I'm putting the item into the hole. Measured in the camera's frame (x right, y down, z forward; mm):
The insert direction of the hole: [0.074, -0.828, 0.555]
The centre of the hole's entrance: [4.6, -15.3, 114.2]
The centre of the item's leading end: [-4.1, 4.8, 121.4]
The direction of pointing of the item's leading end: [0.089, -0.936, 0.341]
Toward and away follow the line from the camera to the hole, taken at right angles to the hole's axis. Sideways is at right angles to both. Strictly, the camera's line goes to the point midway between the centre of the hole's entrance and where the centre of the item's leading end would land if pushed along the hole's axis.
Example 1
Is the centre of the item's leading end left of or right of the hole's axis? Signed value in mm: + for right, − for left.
-6.7
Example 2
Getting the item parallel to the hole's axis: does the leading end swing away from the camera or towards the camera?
away
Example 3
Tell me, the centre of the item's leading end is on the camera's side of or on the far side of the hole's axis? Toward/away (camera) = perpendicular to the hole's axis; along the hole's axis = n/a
far side
